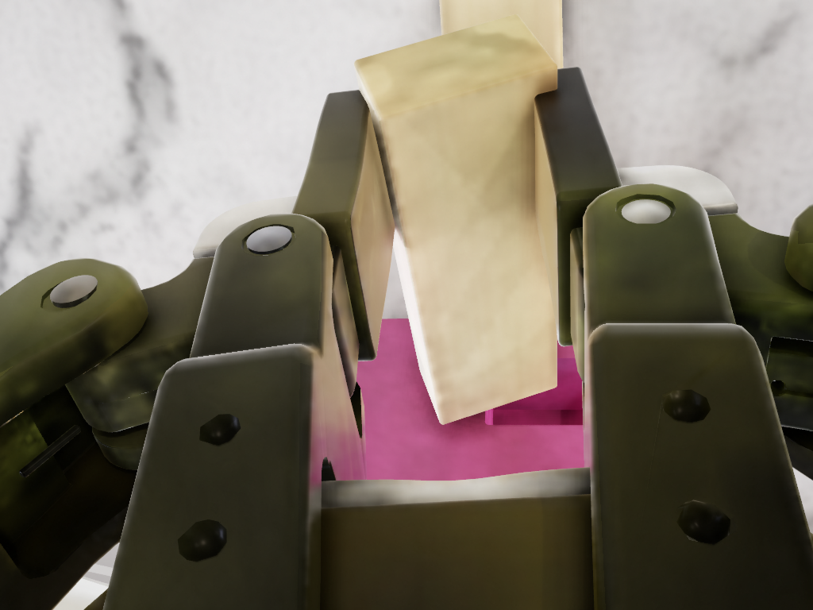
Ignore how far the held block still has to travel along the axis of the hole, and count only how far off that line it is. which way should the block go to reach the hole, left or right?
right

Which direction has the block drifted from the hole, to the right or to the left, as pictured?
It has drifted to the left.

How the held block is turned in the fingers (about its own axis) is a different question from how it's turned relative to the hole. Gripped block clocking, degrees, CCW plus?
+17°

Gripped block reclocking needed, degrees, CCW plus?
-17°

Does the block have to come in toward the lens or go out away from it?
out

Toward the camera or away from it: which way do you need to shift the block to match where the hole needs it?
Away

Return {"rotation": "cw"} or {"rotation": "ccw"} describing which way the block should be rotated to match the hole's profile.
{"rotation": "cw"}

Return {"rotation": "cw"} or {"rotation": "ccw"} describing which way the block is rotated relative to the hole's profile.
{"rotation": "ccw"}

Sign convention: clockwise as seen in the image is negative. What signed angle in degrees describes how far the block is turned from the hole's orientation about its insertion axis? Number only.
22
